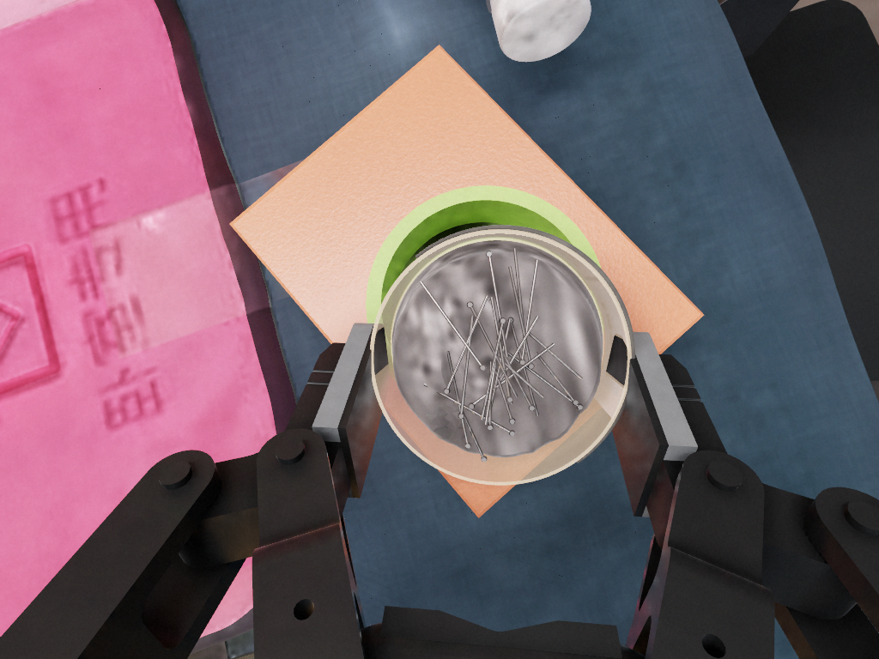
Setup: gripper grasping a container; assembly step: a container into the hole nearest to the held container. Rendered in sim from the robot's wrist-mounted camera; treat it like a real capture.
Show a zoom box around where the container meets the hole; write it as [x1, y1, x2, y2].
[250, 80, 750, 580]
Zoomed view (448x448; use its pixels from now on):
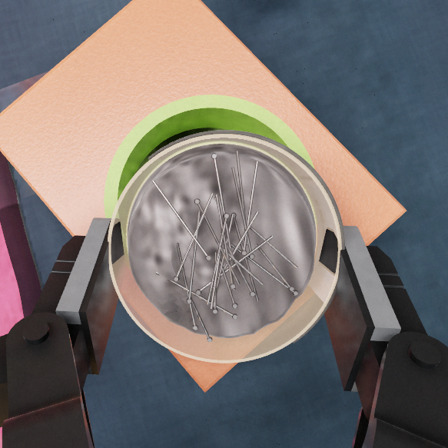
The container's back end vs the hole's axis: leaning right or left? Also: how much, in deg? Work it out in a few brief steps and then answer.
Leading end at [219, 237]
30 mm back along its center line: [222, 256]
If it were straight, that would be at [227, 226]
The difference has a component of 5.1 px left
At about 4.24 px/mm, that's 5.1 / 4.24 = 1.2 mm
Its back end leans asin(1.2 / 30) = 2° that way, so its leading end points right
So: 2° left
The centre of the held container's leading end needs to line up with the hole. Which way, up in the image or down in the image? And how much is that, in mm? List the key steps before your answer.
Leading end at [219, 237], hole at [210, 197]
Gap along the axis ≈ 8.6 mm
Pushed straight in, it lands at [218, 239]
Its miss has a component of 41.5 px down in the image
Scale that way ≈ 3.04 px/mm
Offset = 41.5 / 3.04 = 13.7 mm
So: 13.7 mm up
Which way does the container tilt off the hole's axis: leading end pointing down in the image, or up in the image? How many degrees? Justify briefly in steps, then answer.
Leading end at [219, 237]
30 mm back along its center line: [222, 256]
If it were straight, that would be at [227, 226]
The difference has a component of 28.8 px down in the image
At about 4.21 px/mm, that's 28.8 / 4.21 = 6.8 mm
Its back end leans asin(6.8 / 30) = 13° that way, so its leading end points up in the image
So: 13° up
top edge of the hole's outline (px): [209, 107]
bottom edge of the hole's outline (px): [211, 292]
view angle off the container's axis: 9°
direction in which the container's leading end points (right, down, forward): [0.09, -0.12, 0.99]
